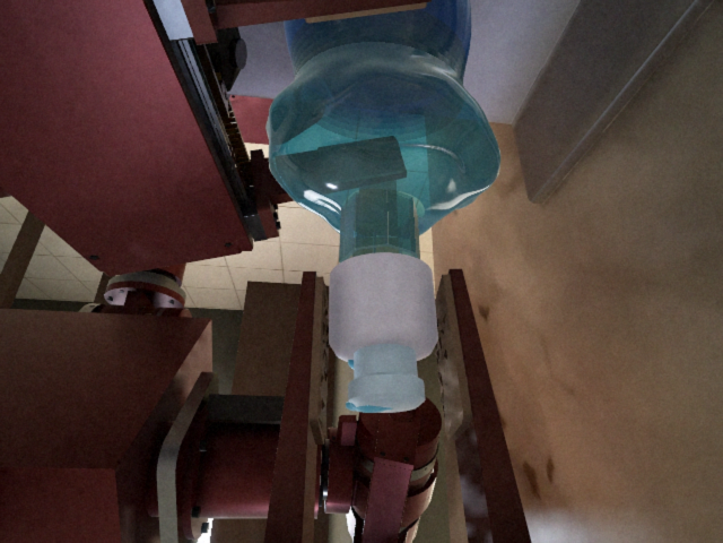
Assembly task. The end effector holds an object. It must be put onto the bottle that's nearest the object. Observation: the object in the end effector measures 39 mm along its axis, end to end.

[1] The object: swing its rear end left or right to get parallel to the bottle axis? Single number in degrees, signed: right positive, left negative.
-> -1

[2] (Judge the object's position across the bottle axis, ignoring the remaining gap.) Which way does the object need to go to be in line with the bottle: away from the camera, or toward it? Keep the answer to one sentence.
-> It needs to go away from the camera.

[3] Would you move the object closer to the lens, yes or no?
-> No
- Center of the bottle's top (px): [380, 265]
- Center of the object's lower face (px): [380, 278]
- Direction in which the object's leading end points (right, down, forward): [-0.02, -0.89, 0.46]
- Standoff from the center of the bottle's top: 0.54 cm
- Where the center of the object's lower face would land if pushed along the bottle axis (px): [380, 262]
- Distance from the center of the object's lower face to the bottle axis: 0.16 cm
